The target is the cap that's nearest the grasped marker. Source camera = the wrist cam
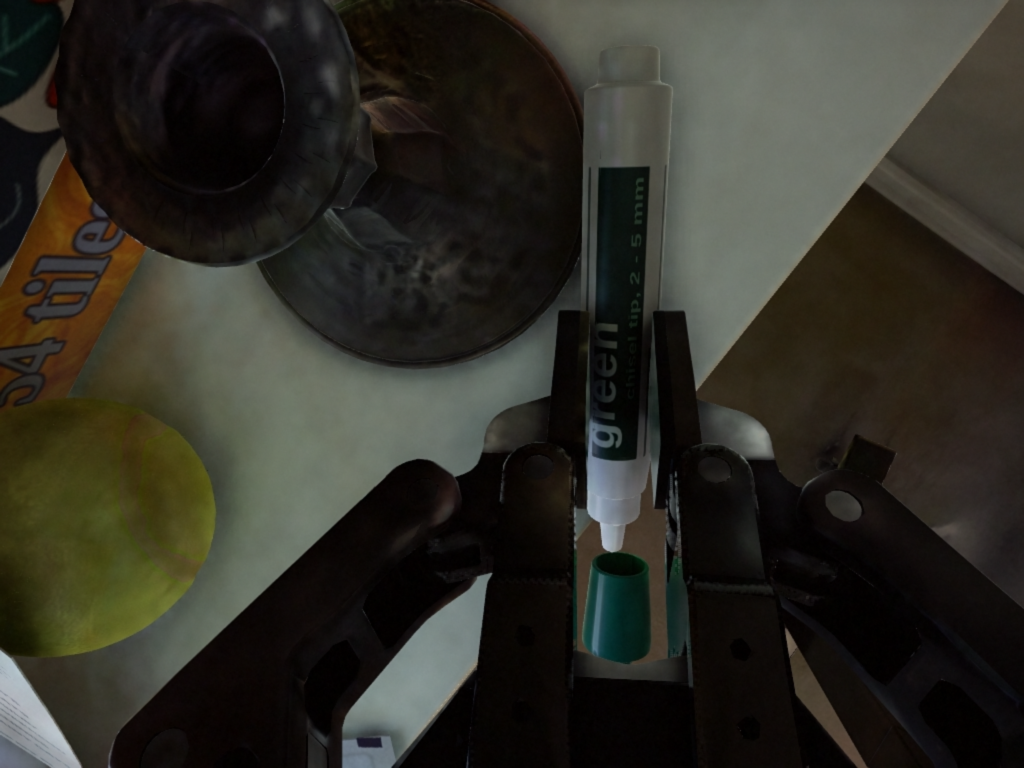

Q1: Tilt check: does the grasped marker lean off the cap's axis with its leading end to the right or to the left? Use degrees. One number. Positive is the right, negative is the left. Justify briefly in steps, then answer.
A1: Leading end at (612,552)
50 mm back along its center line: (618,369)
If it were straight, that would be at (621,359)
The difference has a component of 1.9 px to the left
At about 4.32 px/mm, that's 1.9 / 4.32 = 0.4 mm
Its tail end leans asin(0.4 / 50) = 0° that way
Final answer: 0
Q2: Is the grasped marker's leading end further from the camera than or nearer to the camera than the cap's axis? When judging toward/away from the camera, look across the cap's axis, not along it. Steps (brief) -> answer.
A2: Leading end at (612,552), cap at (620,563)
Gap along the axis ≈ 5.5 mm
Pushed straight in, it lands at (611,572)
Its miss has a component of 9.0 px nearer to the camera
Scale that way ≈ 1.77 px/mm
Offset = 9.0 / 1.77 = 5.1 mm
Final answer: Nearer
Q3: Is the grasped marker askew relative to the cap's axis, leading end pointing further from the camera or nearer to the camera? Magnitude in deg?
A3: Further, 11 degrees
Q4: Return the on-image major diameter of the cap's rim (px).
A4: 50 px
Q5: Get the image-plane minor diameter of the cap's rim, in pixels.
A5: 22 px
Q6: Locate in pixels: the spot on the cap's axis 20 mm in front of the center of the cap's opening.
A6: (623,492)
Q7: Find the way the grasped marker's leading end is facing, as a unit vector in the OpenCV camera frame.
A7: [0.03, 0.93, 0.36]
